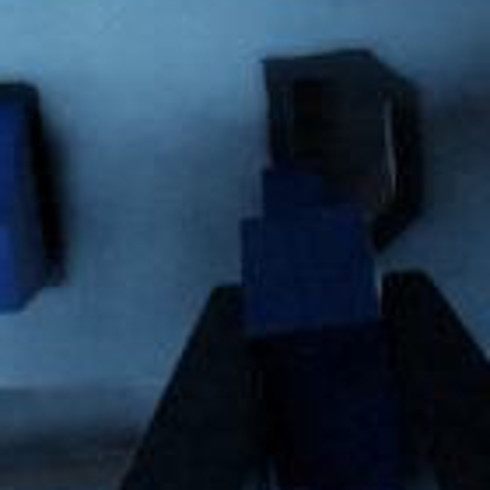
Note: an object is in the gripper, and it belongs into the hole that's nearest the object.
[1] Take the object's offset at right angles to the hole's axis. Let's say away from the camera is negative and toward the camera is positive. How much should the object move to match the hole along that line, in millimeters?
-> +4.7 mm

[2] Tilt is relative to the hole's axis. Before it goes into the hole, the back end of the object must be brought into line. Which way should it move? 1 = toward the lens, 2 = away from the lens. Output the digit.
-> 1

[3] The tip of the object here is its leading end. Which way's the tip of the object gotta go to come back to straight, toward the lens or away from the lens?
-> Away

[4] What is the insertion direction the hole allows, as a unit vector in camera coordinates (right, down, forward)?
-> [0.04, -0.37, 0.93]

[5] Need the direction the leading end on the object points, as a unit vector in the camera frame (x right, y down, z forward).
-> [0.03, -0.52, 0.85]

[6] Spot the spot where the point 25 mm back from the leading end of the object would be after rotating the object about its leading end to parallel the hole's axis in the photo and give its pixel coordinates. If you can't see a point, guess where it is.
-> [326, 365]

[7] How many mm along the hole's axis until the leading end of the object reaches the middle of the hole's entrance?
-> 5.6 mm

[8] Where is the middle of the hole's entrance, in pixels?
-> [345, 157]

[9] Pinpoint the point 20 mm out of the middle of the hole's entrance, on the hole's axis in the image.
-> [361, 252]

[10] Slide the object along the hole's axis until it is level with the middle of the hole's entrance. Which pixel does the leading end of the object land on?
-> [309, 202]

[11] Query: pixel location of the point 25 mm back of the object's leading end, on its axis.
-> [328, 404]
